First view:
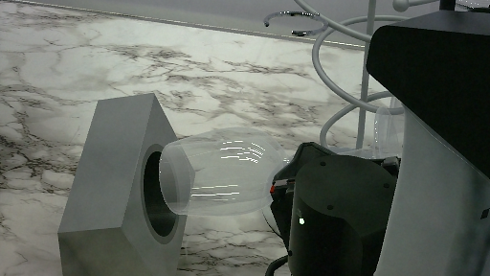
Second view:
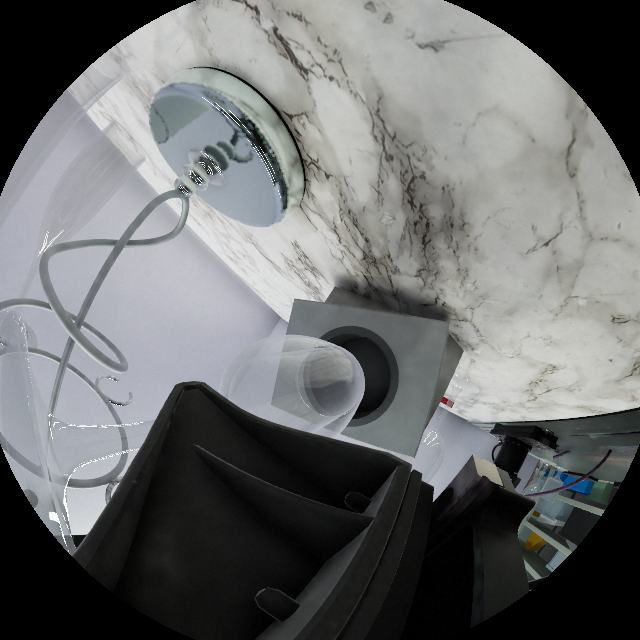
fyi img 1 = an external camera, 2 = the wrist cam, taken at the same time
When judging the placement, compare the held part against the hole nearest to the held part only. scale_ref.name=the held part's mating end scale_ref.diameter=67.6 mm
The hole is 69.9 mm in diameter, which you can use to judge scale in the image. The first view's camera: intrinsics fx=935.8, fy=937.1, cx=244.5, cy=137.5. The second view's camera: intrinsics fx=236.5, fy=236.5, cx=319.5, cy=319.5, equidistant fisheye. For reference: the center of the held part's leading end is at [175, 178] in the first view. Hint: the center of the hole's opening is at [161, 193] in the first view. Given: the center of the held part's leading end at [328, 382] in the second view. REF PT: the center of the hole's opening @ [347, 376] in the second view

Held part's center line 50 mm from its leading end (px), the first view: [231, 171]
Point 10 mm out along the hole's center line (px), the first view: [172, 192]
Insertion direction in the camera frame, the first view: [-0.95, 0.11, 0.29]
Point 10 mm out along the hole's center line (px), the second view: [342, 377]
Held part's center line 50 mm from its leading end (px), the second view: [292, 394]
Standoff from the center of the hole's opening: 13.3 mm
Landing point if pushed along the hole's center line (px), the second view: [335, 381]
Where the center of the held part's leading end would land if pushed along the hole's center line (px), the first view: [160, 180]
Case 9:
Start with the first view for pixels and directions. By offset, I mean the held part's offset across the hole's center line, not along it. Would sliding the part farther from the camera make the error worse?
Yes
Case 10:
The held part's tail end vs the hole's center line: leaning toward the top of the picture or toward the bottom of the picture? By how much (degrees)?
Up, 1°
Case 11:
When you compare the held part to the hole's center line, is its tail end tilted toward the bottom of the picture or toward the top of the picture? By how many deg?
Up, 1°
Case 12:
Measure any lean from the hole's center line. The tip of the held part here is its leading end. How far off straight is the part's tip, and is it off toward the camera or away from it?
5°, away from the camera
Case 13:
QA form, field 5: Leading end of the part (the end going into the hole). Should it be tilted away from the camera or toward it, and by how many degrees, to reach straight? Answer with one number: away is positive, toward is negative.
-5°
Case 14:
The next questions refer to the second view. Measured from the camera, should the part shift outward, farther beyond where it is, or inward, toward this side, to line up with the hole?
Inward
